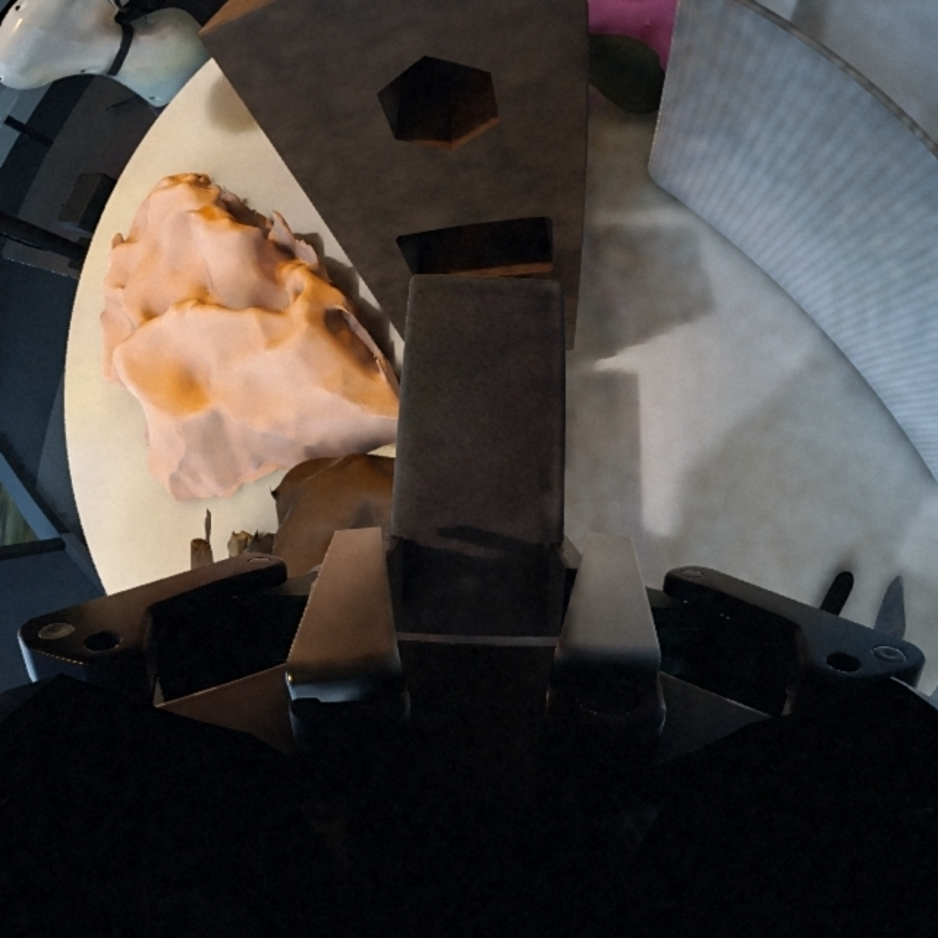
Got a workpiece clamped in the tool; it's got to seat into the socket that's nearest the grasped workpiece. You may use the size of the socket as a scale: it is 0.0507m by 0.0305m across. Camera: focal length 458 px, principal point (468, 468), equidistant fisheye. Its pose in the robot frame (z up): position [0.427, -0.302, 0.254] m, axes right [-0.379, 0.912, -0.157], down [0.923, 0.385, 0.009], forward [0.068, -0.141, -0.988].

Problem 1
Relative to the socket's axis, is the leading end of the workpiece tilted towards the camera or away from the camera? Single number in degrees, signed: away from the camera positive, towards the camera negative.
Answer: -6
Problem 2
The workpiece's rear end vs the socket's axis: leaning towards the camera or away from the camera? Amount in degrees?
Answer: Away, 6°
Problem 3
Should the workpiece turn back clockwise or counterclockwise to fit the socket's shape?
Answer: counterclockwise
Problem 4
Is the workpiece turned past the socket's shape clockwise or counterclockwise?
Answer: clockwise
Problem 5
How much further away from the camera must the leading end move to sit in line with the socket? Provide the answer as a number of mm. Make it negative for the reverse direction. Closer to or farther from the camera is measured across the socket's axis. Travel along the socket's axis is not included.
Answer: -8.3
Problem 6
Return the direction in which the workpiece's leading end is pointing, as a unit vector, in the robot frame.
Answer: [-0.93, -0.35, -0.11]
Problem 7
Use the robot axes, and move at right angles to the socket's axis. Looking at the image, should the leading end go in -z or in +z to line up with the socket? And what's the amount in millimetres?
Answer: +z, 8.2 mm
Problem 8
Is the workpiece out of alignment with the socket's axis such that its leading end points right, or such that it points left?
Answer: Right
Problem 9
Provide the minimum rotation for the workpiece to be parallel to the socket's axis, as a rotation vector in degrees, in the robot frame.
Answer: [2, -6, 6]
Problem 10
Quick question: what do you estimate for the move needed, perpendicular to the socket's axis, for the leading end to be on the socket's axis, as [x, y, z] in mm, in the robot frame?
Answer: [-1.2, -1.5, 8.2]
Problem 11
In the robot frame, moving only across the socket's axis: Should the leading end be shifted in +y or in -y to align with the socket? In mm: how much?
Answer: -y, 1.5 mm
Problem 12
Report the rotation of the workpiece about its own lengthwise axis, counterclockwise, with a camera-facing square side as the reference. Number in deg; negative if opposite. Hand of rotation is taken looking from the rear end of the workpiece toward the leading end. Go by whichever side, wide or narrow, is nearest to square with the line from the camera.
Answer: -1
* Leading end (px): (486, 293)
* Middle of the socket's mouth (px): (478, 252)
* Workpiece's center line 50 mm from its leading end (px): (480, 435)
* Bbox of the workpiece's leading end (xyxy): [410, 271, 564, 314]
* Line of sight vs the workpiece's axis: 63°
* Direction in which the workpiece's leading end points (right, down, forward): [0.05, -0.99, 0.09]
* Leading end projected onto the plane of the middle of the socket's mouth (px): (484, 266)
